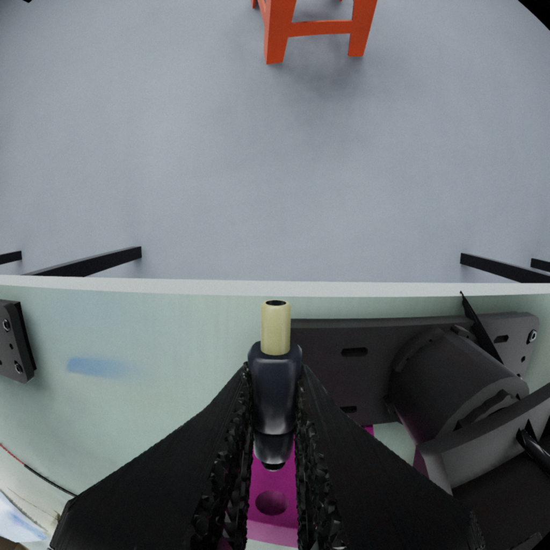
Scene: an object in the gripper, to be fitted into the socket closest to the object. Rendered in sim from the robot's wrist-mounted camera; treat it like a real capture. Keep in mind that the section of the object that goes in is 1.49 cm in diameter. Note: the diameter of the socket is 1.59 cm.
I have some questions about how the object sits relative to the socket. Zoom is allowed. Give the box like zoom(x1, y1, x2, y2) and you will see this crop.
zoom(180, 340, 390, 550)
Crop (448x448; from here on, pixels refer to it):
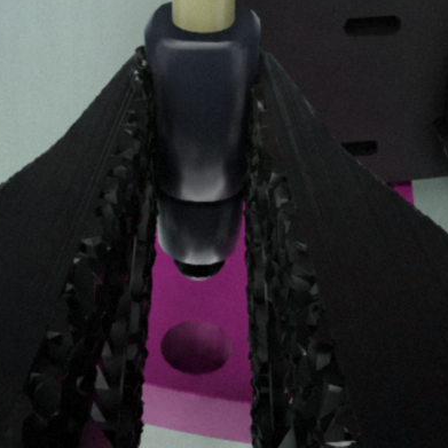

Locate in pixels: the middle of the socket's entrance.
(196, 346)

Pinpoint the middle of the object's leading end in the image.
(199, 265)

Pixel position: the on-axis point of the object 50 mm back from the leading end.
(202, 35)

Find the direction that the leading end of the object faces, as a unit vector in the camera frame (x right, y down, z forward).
[-0.01, 0.99, 0.17]

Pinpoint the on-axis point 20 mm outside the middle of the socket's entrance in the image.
(198, 298)

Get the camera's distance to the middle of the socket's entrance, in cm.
15.0 cm

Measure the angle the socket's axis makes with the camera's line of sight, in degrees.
32.2°

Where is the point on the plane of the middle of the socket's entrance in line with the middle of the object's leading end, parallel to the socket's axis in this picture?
(195, 357)

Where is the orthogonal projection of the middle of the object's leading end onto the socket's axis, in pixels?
(200, 254)

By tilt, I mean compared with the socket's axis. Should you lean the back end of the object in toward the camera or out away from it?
toward

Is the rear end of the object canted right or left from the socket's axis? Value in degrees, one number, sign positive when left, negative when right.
0.8

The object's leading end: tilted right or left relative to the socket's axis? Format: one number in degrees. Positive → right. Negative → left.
0.8

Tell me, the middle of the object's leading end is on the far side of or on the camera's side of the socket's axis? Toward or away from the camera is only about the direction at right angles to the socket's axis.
camera's side

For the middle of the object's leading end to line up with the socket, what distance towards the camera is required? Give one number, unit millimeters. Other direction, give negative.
-3.0

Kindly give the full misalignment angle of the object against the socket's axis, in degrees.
1.8°
